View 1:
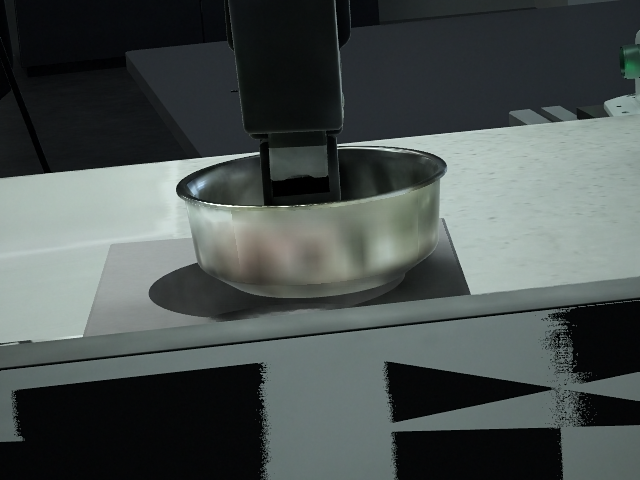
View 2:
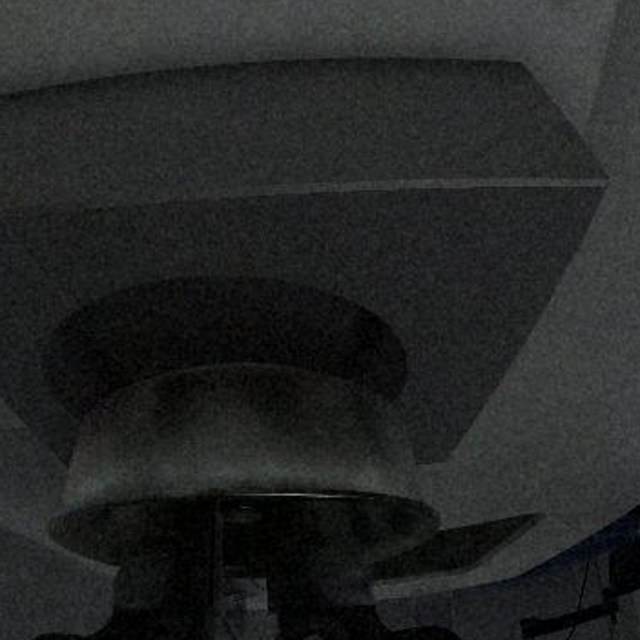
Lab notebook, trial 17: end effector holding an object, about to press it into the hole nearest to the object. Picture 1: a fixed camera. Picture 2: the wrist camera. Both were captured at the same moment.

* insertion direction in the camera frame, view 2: [0.01, -0.77, 0.64]
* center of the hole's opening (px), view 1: (276, 281)
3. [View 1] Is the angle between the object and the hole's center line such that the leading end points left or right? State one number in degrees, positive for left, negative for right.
0
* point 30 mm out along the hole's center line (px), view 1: (268, 181)
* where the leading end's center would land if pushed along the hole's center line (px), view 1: (319, 275)
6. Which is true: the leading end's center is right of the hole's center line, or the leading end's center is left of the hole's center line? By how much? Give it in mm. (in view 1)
13 mm right
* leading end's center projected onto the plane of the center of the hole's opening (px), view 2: (241, 419)
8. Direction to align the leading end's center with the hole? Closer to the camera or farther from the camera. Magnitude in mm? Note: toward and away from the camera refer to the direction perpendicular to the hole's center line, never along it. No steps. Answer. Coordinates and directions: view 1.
3 mm closer
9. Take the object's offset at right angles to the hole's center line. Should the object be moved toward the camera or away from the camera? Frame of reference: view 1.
toward the camera
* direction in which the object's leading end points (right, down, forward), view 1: [0.08, 0.97, 0.24]
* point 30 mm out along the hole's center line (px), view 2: (222, 537)
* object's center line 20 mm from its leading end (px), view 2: (242, 505)
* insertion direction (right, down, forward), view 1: [0.07, 0.97, 0.25]
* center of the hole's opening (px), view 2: (224, 394)
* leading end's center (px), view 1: (319, 273)
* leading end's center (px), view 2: (241, 421)
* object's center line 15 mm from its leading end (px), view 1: (315, 224)
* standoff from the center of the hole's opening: 0 mm
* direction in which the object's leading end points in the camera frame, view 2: [0.00, -0.76, 0.65]
